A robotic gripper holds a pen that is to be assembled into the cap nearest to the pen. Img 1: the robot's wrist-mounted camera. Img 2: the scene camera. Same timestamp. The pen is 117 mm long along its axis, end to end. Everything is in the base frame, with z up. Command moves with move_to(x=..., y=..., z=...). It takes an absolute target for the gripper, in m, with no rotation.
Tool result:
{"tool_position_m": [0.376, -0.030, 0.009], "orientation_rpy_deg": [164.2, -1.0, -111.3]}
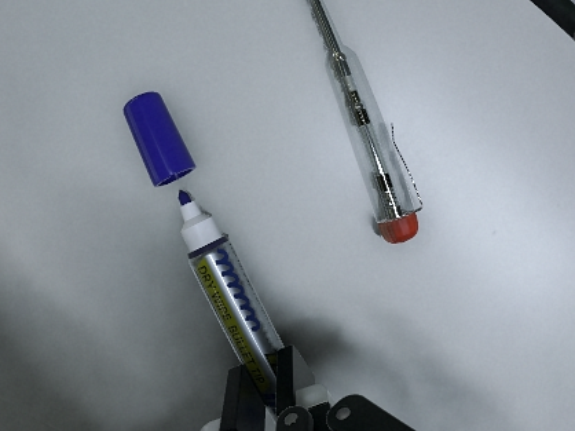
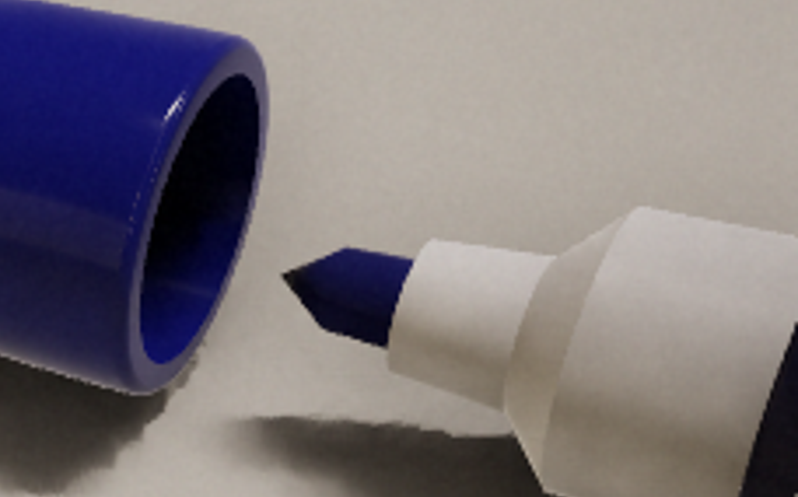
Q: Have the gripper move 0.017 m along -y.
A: move_to(x=0.376, y=-0.047, z=0.009)
